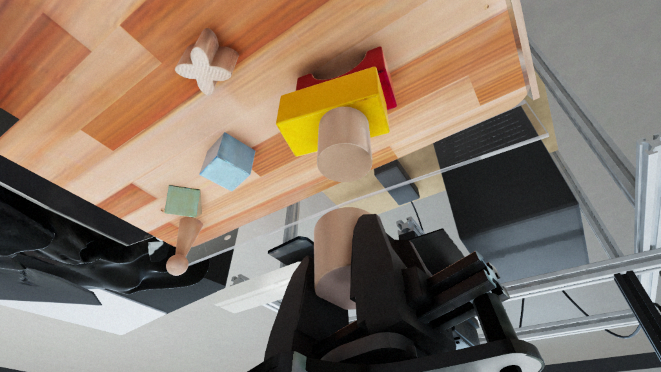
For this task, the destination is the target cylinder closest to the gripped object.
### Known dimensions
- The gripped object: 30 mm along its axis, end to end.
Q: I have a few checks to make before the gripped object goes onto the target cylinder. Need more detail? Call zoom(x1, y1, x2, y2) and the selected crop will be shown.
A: zoom(190, 100, 420, 330)
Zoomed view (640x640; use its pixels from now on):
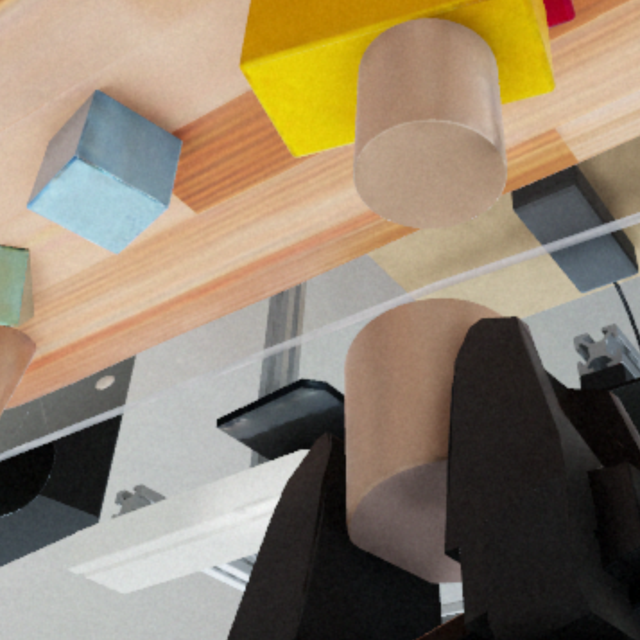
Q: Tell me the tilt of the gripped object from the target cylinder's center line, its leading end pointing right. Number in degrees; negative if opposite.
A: -4
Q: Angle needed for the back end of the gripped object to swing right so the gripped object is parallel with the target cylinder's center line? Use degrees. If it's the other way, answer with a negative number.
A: -4
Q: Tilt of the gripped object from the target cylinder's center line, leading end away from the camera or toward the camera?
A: away
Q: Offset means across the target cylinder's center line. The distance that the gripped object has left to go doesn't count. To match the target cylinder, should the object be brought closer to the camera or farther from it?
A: Closer
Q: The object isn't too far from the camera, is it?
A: Yes, it is.
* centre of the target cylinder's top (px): (430, 178)
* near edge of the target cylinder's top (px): (428, 120)
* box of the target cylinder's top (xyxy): [352, 120, 507, 230]
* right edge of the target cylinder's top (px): (508, 176)
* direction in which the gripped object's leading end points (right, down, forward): [-0.05, -0.62, 0.78]
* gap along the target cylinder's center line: 38.4 mm
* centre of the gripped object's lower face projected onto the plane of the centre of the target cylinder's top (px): (430, 190)
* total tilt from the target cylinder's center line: 11°
